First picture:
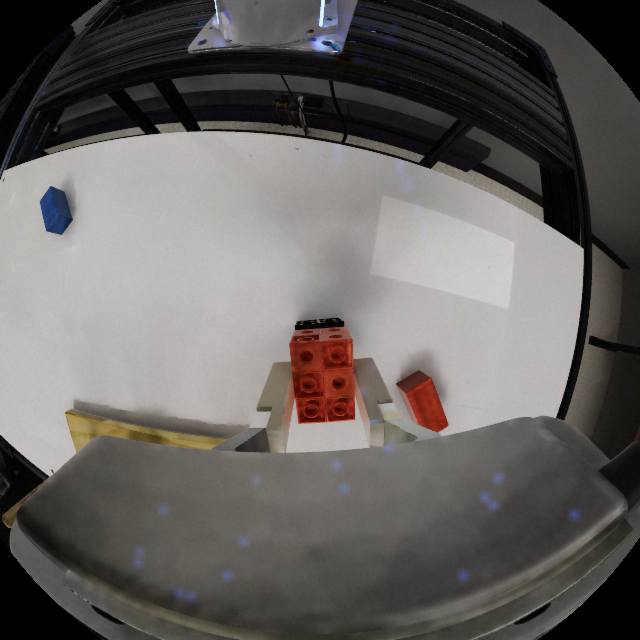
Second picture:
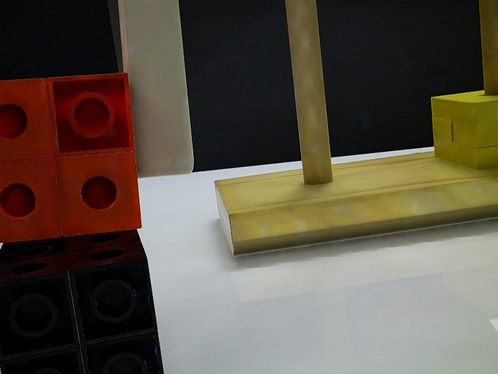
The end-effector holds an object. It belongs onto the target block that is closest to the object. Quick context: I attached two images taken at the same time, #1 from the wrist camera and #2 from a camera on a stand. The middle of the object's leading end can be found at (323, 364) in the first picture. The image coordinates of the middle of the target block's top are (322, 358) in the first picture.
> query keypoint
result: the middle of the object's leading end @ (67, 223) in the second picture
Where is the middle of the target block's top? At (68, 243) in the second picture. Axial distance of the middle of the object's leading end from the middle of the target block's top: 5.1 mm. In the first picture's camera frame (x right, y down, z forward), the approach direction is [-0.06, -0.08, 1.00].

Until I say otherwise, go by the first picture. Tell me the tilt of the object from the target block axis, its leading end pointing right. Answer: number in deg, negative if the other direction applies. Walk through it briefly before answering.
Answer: Leading end at (323, 364)
30 mm back along its center line: (323, 379)
If it were straight, that would be at (326, 375)
The difference has a component of 2.2 px left
At about 1.51 px/mm, that's 2.2 / 1.51 = 1.5 mm
Its tail end leans asin(1.5 / 30) = 3° that way, so its leading end points right
Final answer: 3
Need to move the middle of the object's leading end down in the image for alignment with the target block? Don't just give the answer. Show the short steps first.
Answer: Leading end at (323, 364), target block at (322, 358)
Gap along the axis ≈ 5.1 mm
Pushed straight on, it lands at (322, 363)
Its miss has a component of 4.0 px down in the image
Scale that way ≈ 1.24 px/mm
Offset = 4.0 / 1.24 = 3.2 mm
Final answer: no
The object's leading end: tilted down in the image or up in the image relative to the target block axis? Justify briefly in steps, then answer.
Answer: Leading end at (323, 364)
30 mm back along its center line: (323, 379)
If it were straight, that would be at (326, 375)
The difference has a component of 4.3 px down in the image
At about 1.44 px/mm, that's 4.3 / 1.44 = 3.0 mm
Its tail end leans asin(3.0 / 30) = 6° that way, so its leading end points up in the image
Final answer: up
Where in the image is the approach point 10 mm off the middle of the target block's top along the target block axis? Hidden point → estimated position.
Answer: (323, 361)
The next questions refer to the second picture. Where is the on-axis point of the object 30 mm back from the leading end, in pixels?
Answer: (56, 115)
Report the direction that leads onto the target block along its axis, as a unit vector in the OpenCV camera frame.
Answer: [0.12, 0.98, 0.19]
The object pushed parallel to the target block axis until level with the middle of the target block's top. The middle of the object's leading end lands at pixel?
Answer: (70, 241)
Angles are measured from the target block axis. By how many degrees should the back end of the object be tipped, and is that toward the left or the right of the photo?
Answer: 4°, toward the left.
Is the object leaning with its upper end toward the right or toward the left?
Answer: Its upper end is leaning toward the right.
